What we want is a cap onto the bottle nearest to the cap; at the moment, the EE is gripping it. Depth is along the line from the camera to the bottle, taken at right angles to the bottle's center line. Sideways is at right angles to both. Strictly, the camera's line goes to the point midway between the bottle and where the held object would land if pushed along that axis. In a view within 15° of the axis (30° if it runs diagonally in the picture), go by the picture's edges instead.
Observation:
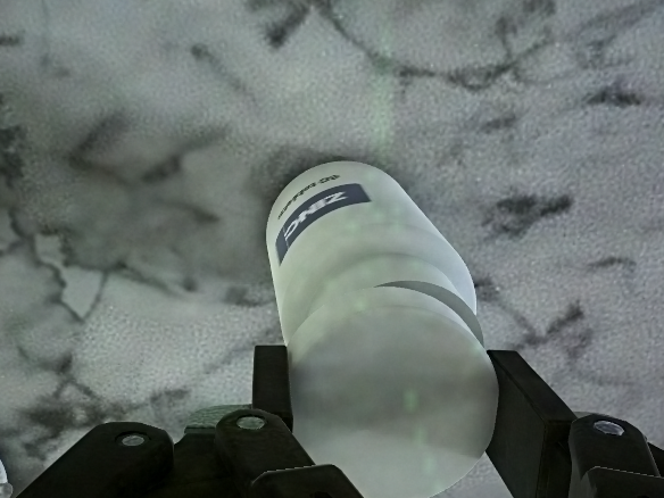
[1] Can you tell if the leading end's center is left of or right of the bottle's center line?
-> left
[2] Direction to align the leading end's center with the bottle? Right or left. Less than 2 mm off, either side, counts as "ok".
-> right
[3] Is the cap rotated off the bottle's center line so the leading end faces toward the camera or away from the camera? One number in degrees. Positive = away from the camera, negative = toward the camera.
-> 6.4
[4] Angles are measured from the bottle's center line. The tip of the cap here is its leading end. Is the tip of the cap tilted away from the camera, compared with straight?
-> Yes
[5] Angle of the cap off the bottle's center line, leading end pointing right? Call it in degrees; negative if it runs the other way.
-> 0.3
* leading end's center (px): (380, 384)
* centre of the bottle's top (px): (400, 359)
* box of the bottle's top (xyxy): [314, 281, 484, 432]
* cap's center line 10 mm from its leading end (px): (388, 404)
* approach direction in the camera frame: [-0.09, -0.37, 0.92]
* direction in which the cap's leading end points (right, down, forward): [-0.04, -0.28, 0.96]
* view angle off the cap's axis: 26.4°
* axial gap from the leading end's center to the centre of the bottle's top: 8 mm
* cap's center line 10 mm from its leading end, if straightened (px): (390, 408)
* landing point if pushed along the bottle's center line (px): (373, 367)
